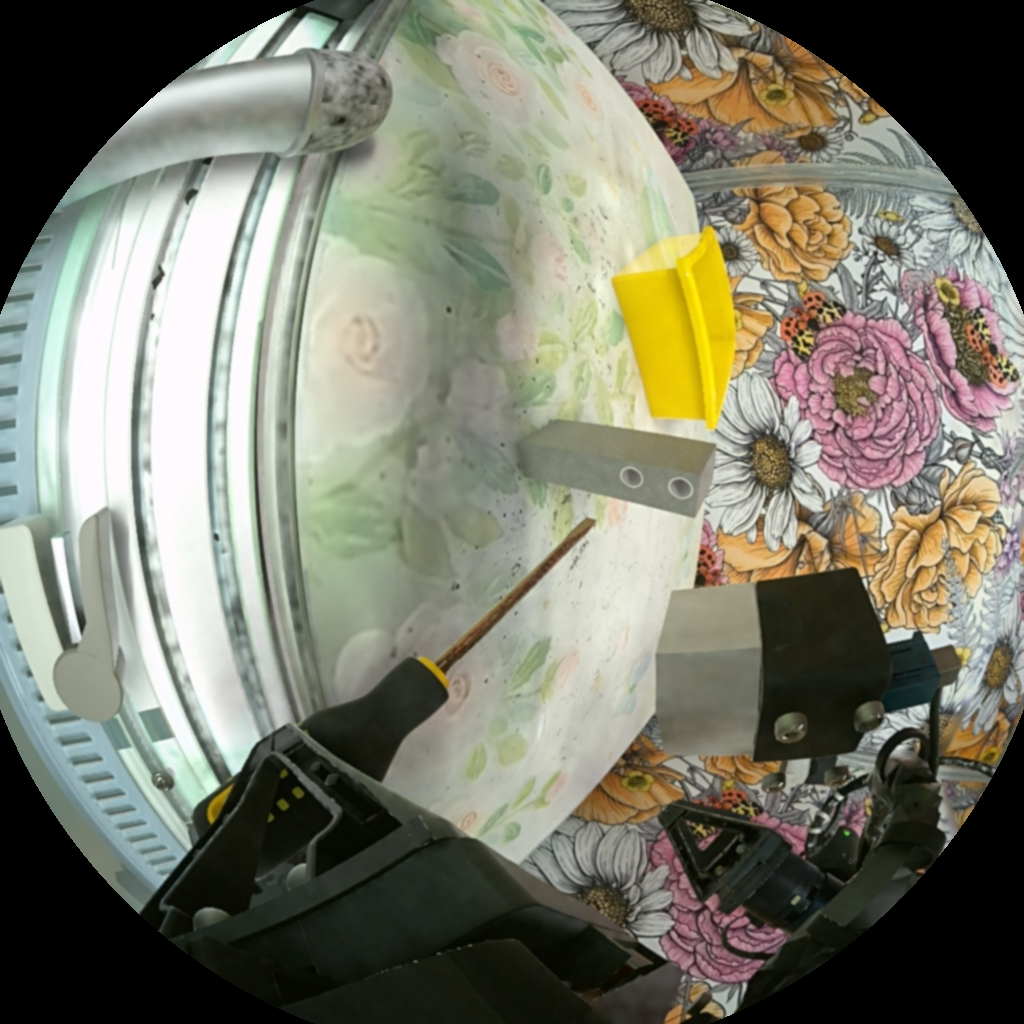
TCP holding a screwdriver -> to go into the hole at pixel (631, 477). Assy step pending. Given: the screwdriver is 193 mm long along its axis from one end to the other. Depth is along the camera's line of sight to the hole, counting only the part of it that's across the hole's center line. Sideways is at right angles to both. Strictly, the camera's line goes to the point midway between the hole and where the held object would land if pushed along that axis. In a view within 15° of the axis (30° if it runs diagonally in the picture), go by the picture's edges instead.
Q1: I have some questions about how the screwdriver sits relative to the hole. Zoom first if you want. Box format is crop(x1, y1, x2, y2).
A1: crop(540, 440, 680, 580)
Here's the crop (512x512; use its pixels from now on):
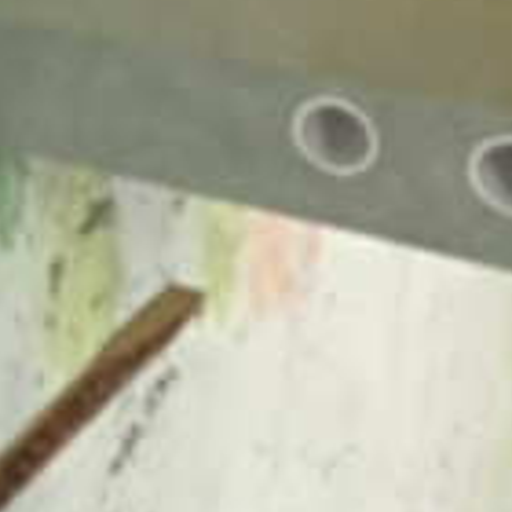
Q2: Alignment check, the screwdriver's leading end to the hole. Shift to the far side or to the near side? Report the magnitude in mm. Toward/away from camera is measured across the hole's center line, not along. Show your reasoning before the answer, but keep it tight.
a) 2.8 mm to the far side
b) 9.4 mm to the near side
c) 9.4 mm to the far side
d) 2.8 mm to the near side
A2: Leading end at (189, 289), hole at (334, 136)
Gap along the axis ≈ 32.8 mm
Pushed straight in, it lands at (295, 174)
Its miss has a component of 54.0 px to the far side
Scale that way ≈ 5.73 px/mm
Offset = 54.0 / 5.73 = 9.4 mm
Answer: b
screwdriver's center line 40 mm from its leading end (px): (6, 475)
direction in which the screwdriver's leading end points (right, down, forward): [0.62, -0.48, 0.62]
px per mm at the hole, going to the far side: 5.9
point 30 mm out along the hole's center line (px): (240, 240)
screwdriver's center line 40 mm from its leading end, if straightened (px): (10, 477)
